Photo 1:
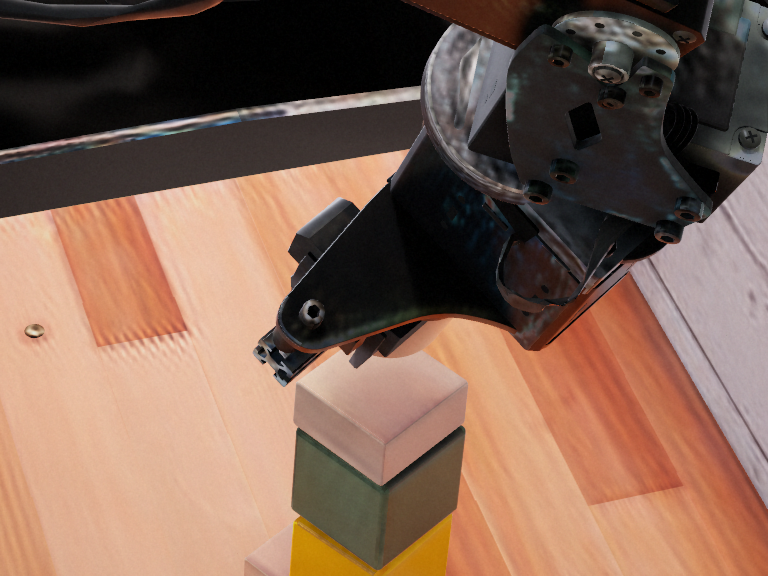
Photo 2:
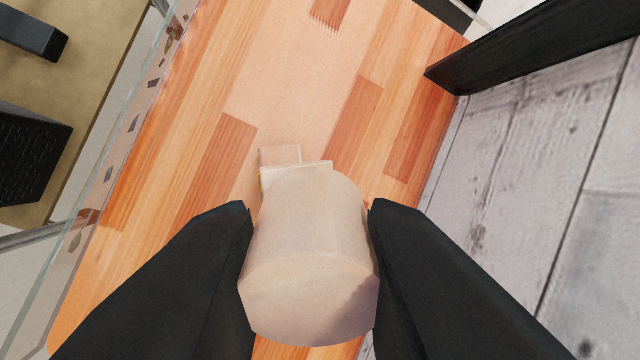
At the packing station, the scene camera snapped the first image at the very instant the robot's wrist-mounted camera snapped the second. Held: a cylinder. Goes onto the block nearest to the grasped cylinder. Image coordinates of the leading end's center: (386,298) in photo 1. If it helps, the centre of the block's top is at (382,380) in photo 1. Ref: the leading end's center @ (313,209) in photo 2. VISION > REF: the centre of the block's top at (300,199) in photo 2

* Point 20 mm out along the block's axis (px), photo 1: (387,319)
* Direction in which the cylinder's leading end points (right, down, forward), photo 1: [-0.22, 0.30, 0.93]
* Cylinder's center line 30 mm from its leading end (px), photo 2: (311,308)
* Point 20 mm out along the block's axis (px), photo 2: (310,207)
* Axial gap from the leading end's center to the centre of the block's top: 27 mm
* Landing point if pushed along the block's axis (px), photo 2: (300,198)
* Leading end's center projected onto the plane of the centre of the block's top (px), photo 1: (379,379)
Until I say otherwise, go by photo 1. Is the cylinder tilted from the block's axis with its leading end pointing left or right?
Left
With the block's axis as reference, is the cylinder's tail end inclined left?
No
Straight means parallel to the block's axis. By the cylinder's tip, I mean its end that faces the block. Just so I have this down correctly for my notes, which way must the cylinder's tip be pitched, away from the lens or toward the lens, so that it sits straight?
Toward
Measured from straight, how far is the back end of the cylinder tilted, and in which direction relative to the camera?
28.0°, toward the camera
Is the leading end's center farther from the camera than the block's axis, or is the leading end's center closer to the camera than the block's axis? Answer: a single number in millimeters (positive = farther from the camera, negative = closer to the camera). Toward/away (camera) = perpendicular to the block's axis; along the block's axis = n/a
0
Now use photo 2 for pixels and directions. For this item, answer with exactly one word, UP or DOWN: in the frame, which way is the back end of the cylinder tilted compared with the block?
DOWN
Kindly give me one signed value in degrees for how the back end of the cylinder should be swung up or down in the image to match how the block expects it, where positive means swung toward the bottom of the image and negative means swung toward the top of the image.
-27.8°
